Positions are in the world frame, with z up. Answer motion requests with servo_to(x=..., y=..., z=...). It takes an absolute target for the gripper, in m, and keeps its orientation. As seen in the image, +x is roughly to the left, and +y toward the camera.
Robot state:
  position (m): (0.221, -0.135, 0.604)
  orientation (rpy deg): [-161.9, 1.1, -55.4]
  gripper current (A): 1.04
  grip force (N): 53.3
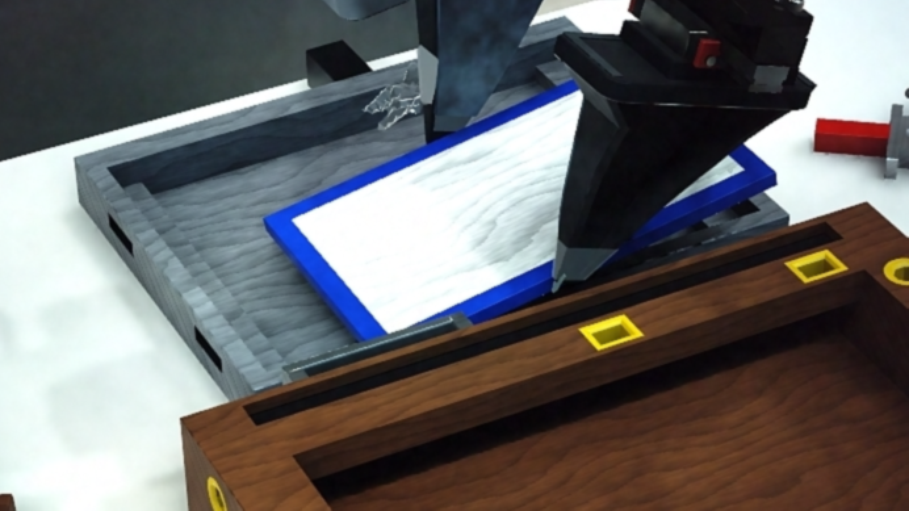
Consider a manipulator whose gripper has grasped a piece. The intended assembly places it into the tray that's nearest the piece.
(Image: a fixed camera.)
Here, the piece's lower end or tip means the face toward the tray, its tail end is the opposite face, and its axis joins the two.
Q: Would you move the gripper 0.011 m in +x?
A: servo_to(x=0.232, y=-0.135, z=0.604)
